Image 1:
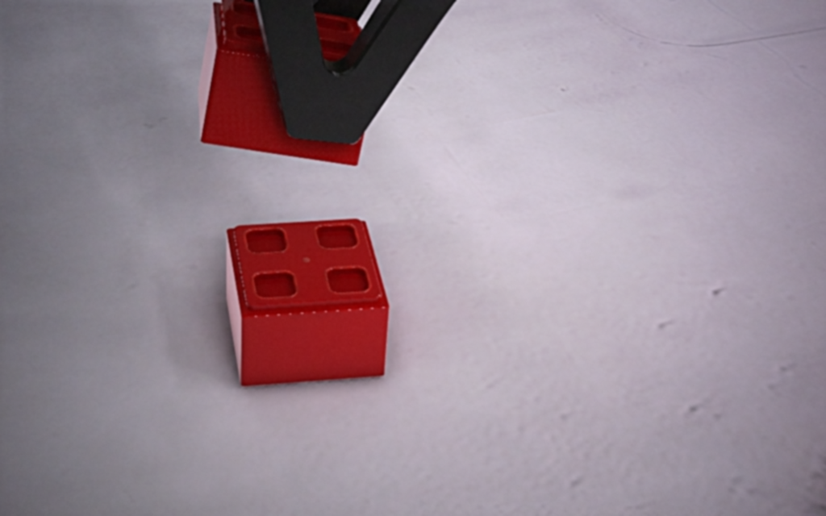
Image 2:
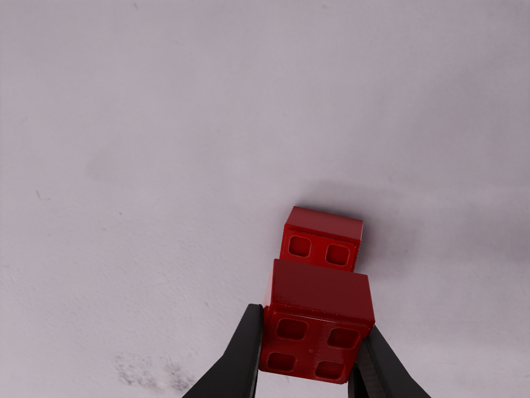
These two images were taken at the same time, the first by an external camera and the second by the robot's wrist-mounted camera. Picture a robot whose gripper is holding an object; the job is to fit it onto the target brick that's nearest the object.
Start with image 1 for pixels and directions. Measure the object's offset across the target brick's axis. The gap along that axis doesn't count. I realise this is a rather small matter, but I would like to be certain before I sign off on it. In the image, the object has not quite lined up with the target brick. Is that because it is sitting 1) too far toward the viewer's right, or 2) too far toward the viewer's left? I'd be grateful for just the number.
2
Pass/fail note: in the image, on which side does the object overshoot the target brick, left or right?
Left
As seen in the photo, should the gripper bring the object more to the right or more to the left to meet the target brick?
It should bring it more to the right.
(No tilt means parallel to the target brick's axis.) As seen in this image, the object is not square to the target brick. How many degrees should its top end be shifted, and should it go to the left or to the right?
9 degrees, to the left
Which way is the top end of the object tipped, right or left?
It's tipped right.
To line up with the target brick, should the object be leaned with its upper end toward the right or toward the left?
Its upper end should be leaned toward the left.
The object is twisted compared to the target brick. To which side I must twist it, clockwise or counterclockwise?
Counterclockwise
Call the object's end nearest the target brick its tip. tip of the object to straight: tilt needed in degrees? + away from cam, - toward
+13°
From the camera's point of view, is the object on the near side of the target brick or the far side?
The far side.
